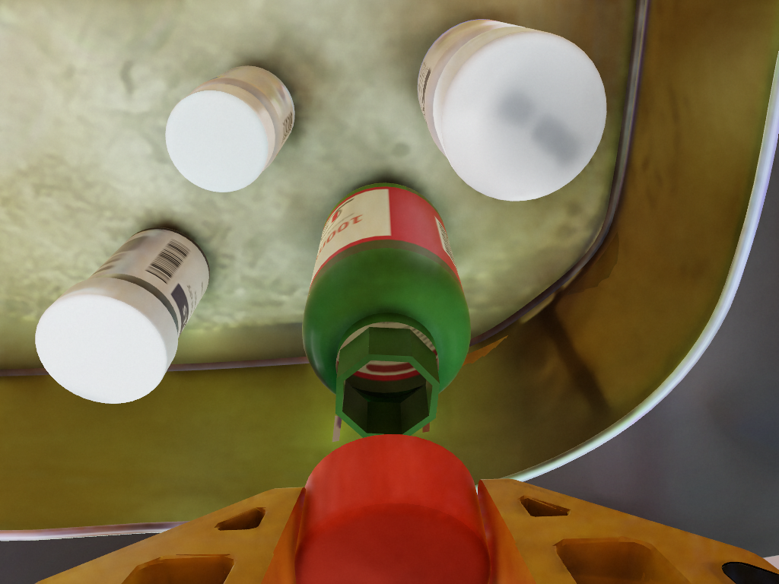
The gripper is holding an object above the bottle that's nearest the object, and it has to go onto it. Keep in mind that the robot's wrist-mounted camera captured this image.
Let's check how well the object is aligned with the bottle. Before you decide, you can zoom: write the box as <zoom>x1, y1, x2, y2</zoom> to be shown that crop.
<zoom>240, 154, 670, 584</zoom>
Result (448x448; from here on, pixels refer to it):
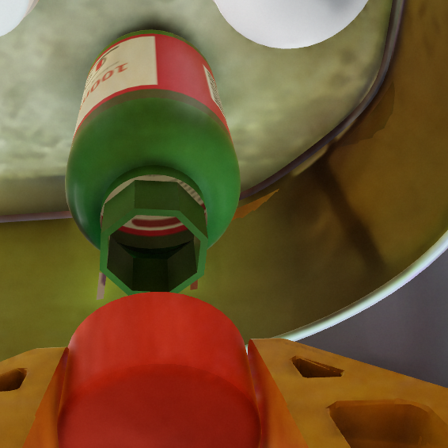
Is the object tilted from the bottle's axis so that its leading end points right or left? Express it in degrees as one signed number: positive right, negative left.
0
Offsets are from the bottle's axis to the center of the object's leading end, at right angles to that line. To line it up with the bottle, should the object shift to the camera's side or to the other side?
the other side
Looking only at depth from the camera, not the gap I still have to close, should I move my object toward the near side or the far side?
Toward the far side.
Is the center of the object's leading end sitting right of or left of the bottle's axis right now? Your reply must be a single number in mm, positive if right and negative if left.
0.2
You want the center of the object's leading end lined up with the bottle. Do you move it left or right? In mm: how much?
left, 0.2 mm
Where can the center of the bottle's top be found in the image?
(152, 255)
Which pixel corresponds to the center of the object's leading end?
(156, 362)
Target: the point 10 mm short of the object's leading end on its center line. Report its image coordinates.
(158, 416)
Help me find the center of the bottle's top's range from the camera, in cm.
12.5 cm
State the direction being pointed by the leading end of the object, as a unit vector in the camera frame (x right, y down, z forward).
[-0.02, -0.43, 0.90]
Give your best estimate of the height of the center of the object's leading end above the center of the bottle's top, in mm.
29.2 mm
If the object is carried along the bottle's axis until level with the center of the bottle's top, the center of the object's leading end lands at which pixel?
(153, 248)
